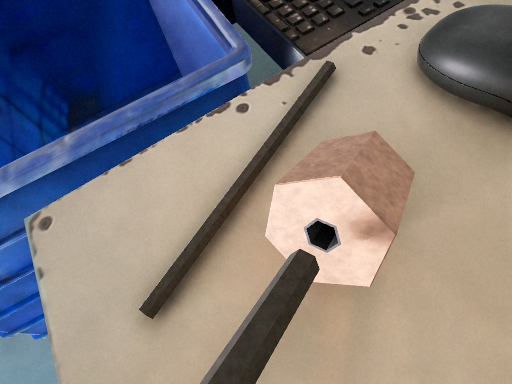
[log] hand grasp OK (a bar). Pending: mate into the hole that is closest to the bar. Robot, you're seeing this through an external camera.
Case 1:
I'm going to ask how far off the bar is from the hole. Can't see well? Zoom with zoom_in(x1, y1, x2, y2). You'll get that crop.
zoom_in(200, 170, 380, 350)
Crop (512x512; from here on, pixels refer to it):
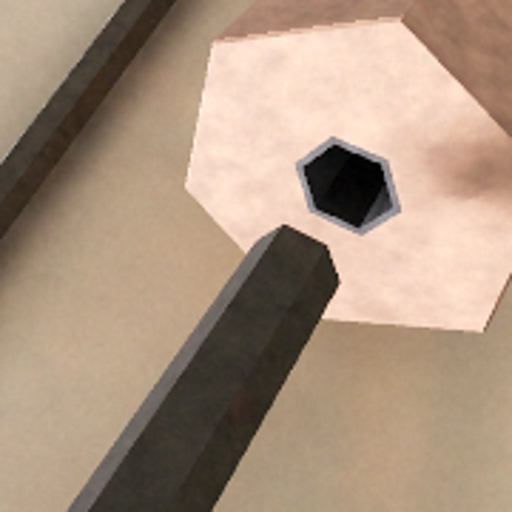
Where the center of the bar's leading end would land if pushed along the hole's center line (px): (345, 186)
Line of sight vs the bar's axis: 49.3°
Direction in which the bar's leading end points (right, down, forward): [0.52, -0.49, 0.70]
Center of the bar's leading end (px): (297, 261)
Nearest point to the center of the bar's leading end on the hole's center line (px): (299, 261)
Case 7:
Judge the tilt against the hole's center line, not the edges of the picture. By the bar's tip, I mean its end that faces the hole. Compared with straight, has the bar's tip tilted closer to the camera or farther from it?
Closer to the camera.
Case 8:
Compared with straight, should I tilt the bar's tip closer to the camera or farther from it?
Farther from the camera.
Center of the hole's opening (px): (346, 187)
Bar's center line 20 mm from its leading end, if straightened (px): (215, 390)
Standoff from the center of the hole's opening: 15.3 mm
